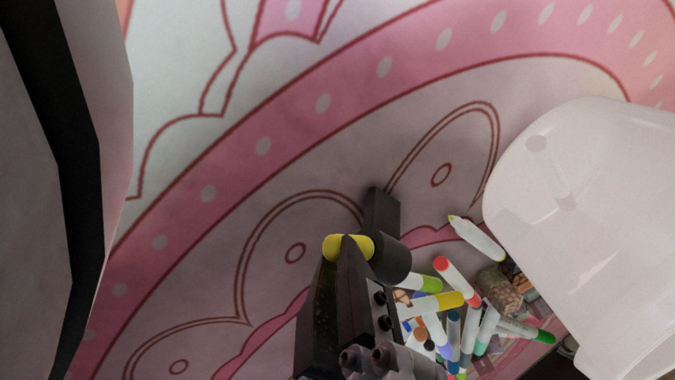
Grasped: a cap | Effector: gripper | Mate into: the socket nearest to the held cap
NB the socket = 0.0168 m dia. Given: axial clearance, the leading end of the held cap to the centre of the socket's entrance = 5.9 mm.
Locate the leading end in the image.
(363, 248)
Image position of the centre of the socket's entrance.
(364, 250)
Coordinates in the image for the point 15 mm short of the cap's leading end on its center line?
(347, 248)
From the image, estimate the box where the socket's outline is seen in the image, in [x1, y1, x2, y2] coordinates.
[354, 236, 376, 264]
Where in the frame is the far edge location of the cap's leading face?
(353, 244)
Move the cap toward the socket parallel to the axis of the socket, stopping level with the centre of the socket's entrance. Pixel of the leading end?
(370, 251)
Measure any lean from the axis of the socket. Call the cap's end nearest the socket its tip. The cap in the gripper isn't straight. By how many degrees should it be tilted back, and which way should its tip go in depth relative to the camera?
13°, tip toward the camera
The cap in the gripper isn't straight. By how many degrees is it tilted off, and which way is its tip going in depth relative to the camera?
13°, tip away from the camera
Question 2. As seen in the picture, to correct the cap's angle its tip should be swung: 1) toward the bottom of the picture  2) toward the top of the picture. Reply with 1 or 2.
1
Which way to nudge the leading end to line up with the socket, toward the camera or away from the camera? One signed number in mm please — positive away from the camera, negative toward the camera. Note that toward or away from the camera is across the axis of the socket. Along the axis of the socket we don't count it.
+4.4
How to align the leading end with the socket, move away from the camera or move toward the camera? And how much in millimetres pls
Away, 4.4 mm
